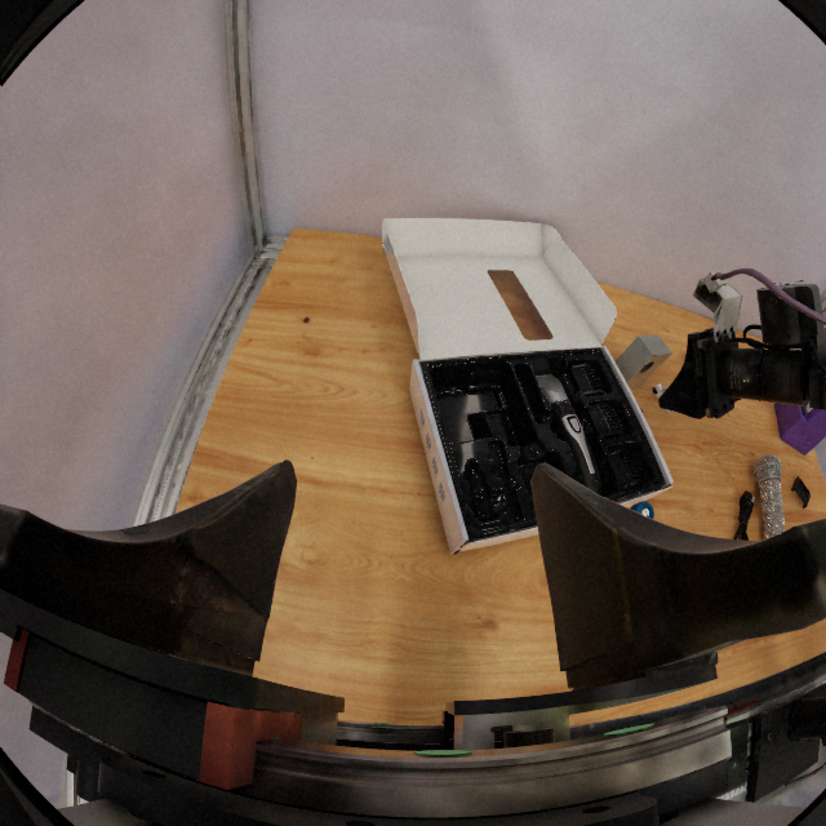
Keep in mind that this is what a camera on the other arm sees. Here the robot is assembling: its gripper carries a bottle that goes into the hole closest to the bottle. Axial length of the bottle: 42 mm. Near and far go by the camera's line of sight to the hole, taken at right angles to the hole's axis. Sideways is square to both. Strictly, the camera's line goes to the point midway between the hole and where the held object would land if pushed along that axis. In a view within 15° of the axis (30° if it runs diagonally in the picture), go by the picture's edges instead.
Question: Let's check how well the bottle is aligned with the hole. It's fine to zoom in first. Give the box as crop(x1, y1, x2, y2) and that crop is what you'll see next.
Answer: crop(570, 330, 700, 460)
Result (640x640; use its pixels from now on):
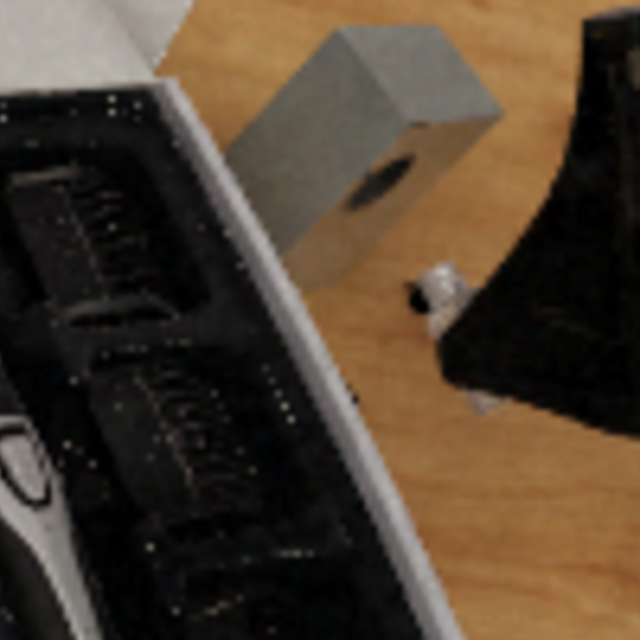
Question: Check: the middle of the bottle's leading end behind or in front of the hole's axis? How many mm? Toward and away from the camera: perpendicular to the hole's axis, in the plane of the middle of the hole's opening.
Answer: Hard to tell from this view: somewhere between 24 mm in front and 6 mm behind. A closer look or another angle would help.
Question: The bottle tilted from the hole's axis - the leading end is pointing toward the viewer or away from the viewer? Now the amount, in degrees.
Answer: toward, 4°
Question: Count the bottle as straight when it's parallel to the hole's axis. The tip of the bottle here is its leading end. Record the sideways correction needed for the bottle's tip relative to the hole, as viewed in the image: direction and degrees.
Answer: Left, 5°
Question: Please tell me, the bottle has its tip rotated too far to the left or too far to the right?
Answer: Too far to the right.
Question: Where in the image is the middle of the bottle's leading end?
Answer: [434, 270]
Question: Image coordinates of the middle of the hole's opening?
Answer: [379, 184]
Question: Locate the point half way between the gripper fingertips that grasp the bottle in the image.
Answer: [471, 320]
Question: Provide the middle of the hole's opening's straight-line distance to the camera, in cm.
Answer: 60.8 cm
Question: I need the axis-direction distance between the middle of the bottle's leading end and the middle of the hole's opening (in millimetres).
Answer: 32 mm
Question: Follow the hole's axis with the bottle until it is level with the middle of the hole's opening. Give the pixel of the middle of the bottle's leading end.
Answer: [369, 179]
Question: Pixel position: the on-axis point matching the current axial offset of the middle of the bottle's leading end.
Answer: [442, 273]
